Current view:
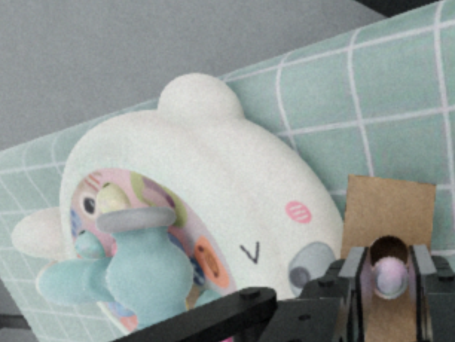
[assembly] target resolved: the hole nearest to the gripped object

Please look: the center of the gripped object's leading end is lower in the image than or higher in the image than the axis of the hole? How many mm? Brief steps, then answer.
Leading end at (389, 275), hole at (388, 256)
Gap along the axis ≈ 0.4 mm
Pushed straight in, it lands at (389, 274)
Its miss has a component of 18.0 px toward the bottom of the picture
Scale that way ≈ 2.3 px/mm
Offset = 18.0 / 2.3 = 7.8 mm
=> 7.8 mm lower
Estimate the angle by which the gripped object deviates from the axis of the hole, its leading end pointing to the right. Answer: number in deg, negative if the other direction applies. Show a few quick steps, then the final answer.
Leading end at (389, 275)
20 mm back along its center line: (389, 280)
If it were straight, that would be at (390, 280)
The difference has a component of 0.4 px to the left
At about 2.66 px/mm, that's 0.4 / 2.66 = 0.2 mm
Its rear end leans asin(0.2 / 20) = 1° that way, so its leading end points to the right
=> 1
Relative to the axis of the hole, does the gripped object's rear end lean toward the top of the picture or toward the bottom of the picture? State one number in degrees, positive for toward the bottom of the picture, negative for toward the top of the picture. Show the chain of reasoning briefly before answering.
Leading end at (389, 275)
20 mm back along its center line: (389, 280)
If it were straight, that would be at (390, 280)
The difference has a component of 0.5 px toward the top of the picture
At about 2.65 px/mm, that's 0.5 / 2.65 = 0.2 mm
Its rear end leans asin(0.2 / 20) = 1° that way, so its leading end points toward the bottom of the picture
=> -1
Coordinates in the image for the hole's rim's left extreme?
(366, 257)
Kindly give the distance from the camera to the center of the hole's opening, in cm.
15.3 cm
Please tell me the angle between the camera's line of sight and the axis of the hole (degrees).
3
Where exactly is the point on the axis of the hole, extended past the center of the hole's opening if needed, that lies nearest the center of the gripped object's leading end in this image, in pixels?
(388, 257)
